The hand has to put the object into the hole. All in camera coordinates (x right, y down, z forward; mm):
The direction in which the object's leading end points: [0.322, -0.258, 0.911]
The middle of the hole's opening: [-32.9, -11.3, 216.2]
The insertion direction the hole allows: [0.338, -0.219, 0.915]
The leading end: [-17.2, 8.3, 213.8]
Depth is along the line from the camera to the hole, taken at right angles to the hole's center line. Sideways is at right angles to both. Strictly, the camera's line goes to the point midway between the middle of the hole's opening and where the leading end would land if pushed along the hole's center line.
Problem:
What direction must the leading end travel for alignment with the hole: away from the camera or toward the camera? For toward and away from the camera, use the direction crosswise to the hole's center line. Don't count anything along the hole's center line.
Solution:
Away
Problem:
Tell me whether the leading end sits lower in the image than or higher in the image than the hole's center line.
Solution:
Lower
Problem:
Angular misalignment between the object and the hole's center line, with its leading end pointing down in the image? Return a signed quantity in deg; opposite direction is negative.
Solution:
-2
